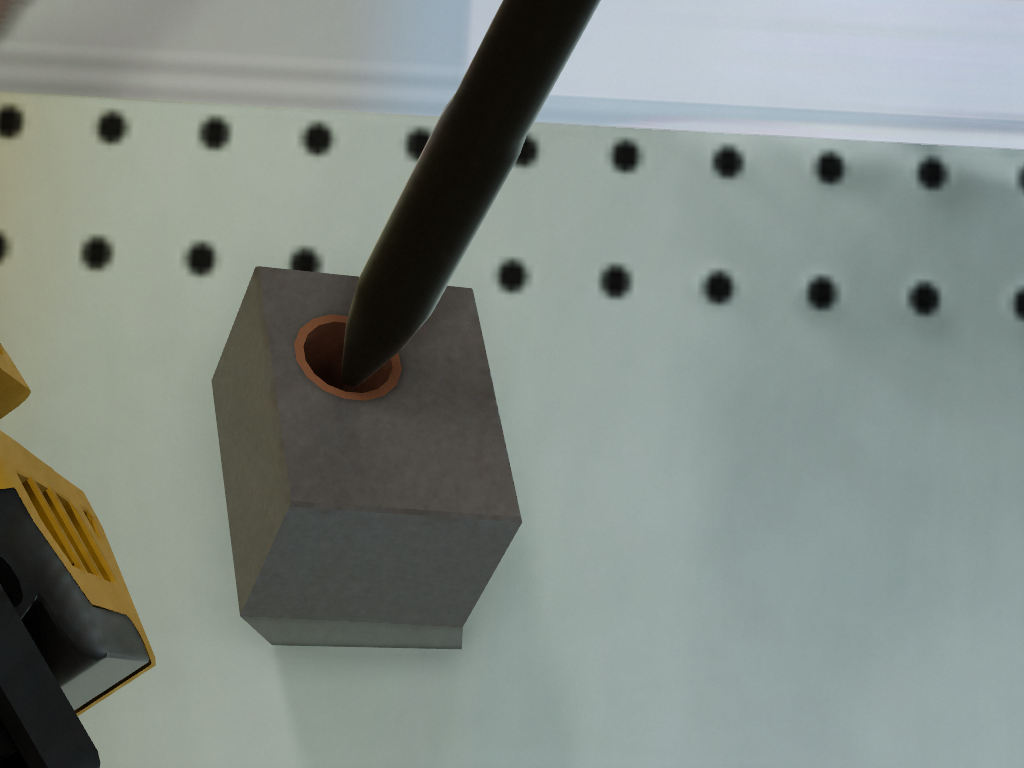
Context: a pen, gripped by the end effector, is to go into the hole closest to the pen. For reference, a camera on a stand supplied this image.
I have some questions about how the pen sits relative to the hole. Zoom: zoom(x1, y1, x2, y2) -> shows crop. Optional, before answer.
zoom(140, 140, 530, 530)
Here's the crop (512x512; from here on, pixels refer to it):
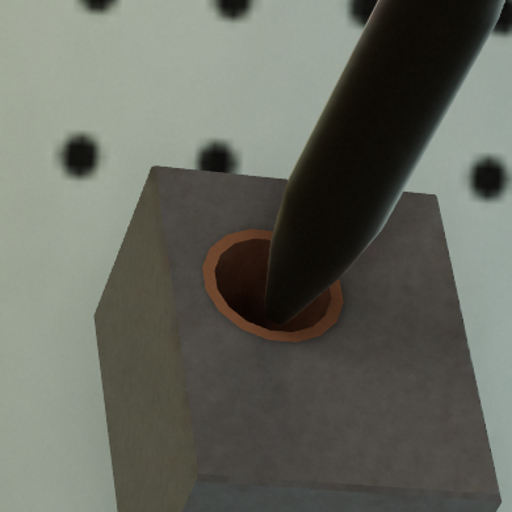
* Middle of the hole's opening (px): (273, 284)
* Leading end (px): (277, 313)
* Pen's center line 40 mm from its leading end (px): (412, 53)
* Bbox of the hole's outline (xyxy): [215, 238, 330, 332]
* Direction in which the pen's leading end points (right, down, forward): [-0.38, 0.65, 0.66]
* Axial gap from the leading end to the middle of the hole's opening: 1.2 mm
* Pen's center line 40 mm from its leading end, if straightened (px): (392, 58)
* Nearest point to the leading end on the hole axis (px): (276, 277)
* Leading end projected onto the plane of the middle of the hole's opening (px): (274, 320)

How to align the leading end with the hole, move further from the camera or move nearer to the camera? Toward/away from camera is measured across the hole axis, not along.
Further

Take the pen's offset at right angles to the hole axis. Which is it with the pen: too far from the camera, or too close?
Too close to the camera, 4.8 mm.

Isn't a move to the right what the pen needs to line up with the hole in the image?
No

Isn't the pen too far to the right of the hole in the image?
Yes

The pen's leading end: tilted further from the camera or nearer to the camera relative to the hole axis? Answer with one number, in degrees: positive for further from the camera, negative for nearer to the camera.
-3

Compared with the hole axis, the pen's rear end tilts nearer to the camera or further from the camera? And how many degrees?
Further, 3°

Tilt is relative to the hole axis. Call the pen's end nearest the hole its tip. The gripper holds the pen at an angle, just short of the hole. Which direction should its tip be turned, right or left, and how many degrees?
Right, 2 degrees

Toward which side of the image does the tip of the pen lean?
Left
